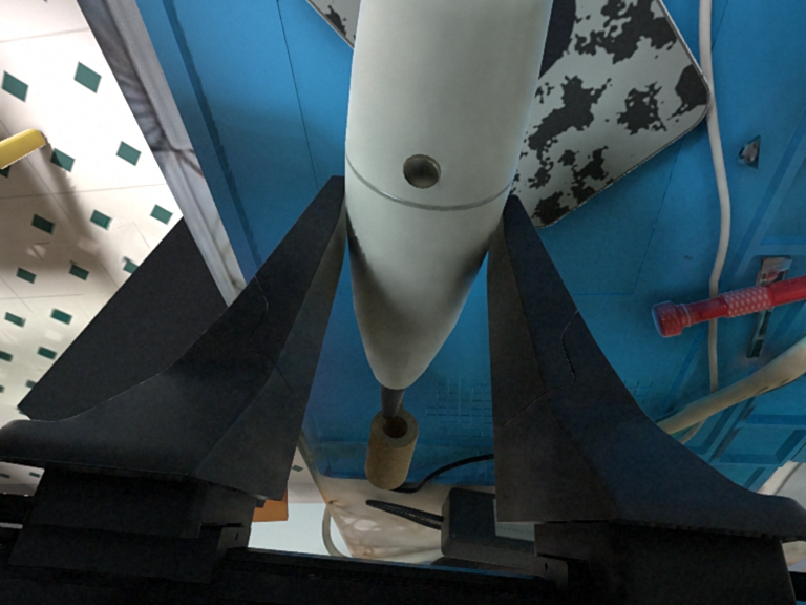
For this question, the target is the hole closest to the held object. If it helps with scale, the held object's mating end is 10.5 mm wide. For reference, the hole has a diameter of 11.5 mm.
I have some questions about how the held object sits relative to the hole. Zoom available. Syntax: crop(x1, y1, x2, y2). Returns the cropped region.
crop(300, 330, 440, 470)
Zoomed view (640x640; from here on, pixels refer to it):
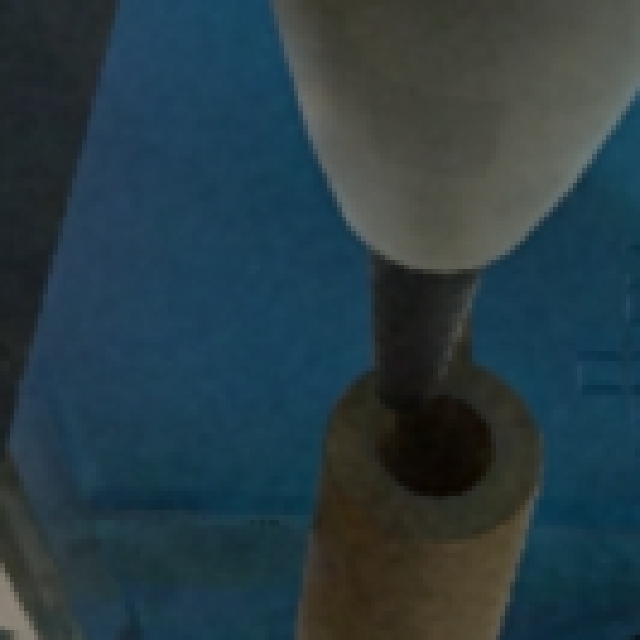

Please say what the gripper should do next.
Tilt the held object's rear end 11 deg away from the camera, pivoting on its leading end. Move the held object 0.0039 m right and 0.0035 m toward the camera. Then guide it straight in.
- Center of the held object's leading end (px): (405, 382)
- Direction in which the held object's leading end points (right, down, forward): [-0.09, 0.60, 0.79]
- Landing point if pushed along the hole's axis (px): (401, 405)
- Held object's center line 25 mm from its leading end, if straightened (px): (436, 218)
